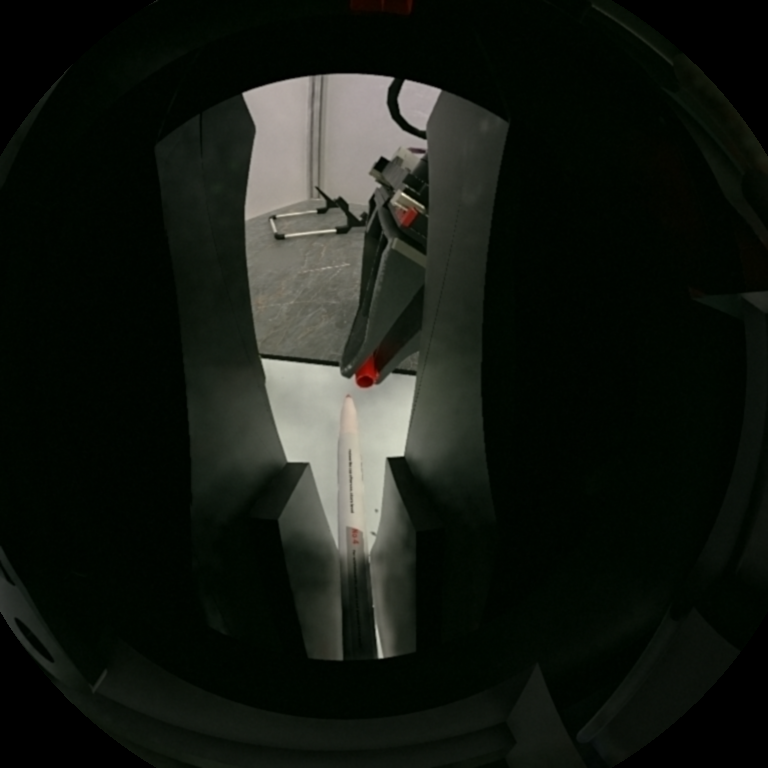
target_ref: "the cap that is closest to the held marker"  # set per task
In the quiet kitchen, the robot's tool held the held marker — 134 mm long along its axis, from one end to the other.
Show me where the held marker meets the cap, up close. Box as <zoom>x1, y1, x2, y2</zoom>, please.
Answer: <zoom>290, 360, 390, 460</zoom>
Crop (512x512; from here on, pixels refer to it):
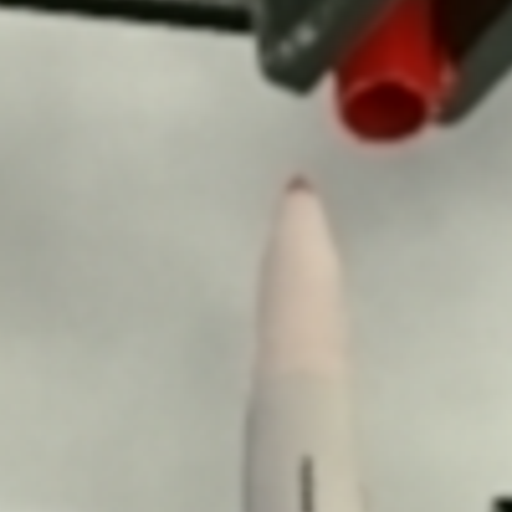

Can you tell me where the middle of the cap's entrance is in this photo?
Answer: (385, 111)

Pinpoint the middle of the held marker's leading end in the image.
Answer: (298, 181)

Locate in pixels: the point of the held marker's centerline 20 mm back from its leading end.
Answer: (300, 313)

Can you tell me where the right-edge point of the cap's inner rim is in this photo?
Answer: (428, 109)

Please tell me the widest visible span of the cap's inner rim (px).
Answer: 85 px

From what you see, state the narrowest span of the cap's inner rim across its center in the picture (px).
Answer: 58 px

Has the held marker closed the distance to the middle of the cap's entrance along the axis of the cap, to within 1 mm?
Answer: No

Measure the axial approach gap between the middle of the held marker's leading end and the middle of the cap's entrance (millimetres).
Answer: 7.3 mm

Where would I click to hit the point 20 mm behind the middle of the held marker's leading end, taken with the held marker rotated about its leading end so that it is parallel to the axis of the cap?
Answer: (302, 340)

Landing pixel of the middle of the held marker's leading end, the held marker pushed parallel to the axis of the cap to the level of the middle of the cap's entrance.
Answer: (297, 128)

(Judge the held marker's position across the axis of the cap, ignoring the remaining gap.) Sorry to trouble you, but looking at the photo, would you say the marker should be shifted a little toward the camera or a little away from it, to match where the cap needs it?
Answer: toward

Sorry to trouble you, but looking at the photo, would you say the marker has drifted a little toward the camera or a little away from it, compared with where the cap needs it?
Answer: away

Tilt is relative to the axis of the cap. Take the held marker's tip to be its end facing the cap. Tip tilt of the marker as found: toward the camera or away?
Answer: As found, the tip is tilted 11° away from the camera.

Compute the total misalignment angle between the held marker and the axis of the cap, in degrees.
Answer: 11°
